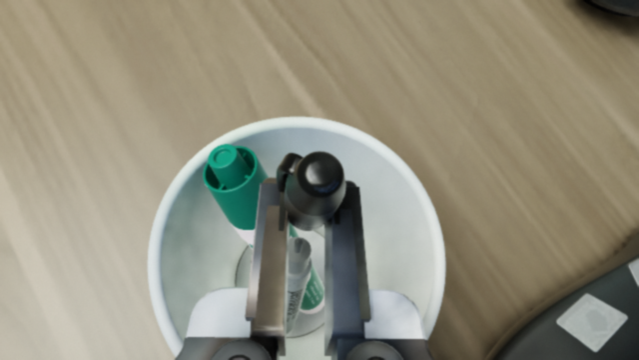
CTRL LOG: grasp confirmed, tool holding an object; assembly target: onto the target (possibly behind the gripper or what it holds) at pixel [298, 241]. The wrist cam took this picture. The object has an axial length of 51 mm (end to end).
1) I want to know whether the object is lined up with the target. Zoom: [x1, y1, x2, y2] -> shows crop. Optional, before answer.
[260, 160, 380, 280]
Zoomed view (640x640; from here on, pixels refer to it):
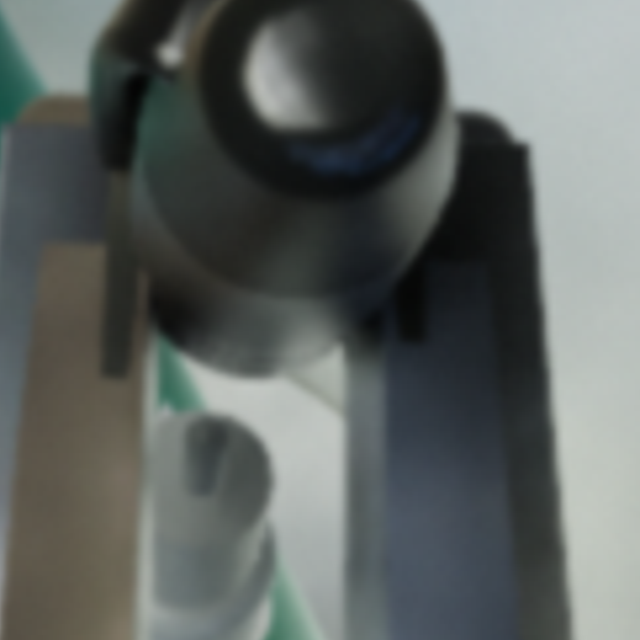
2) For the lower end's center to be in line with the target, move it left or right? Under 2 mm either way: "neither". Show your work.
Lower end at (256, 255), target at (207, 434)
Gap along the axis ≈ 19.9 mm
Pushed straight on, it lands at (233, 334)
Its miss has a component of 24.3 px right
Scale that way ≈ 17.14 px/mm
Offset = 24.3 / 17.14 = 1.4 mm
=> neither
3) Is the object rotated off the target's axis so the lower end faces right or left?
Right
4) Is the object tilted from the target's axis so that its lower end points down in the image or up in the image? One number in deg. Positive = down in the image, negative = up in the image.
-7
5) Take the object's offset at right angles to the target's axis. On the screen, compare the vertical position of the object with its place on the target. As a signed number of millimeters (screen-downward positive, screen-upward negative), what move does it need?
+5.8 mm
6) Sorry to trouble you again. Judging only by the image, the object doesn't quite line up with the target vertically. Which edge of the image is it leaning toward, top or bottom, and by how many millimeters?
Top, 5.8 mm
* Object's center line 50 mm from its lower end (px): (319, 65)
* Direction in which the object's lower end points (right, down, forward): [-0.06, 0.17, 0.98]
